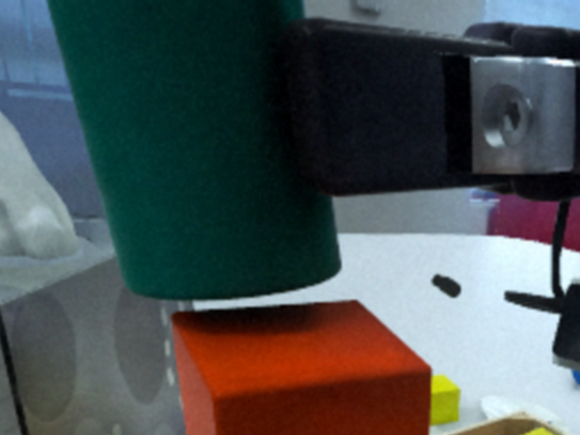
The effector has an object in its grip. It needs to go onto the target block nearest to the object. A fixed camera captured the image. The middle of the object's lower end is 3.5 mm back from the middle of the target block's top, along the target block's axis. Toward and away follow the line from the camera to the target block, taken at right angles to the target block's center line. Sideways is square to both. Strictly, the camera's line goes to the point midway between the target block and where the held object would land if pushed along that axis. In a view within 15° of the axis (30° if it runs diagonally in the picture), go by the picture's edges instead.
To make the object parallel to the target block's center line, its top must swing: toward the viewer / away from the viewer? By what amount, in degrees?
toward, 6°
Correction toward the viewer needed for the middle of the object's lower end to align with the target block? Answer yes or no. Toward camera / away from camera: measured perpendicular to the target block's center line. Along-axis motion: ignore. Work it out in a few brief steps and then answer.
Bottom at (239, 278), target block at (298, 336)
Gap along the axis ≈ 3.5 mm
Pushed straight on, it lands at (241, 300)
Its miss has a component of 35.3 px away from the viewer
Scale that way ≈ 2.3 px/mm
Offset = 35.3 / 2.3 = 15.3 mm
Answer: yes
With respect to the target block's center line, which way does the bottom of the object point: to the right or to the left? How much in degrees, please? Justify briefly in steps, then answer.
Bottom at (239, 278)
30 mm back along its center line: (194, 59)
If it were straight, that would be at (222, 61)
The difference has a component of 29.7 px to the left
At about 8.31 px/mm, that's 29.7 / 8.31 = 3.6 mm
Its top leans asin(3.6 / 30) = 7° that way, so its bottom points to the right
Answer: right, 7°
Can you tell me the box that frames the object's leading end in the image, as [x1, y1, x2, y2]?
[126, 259, 342, 303]
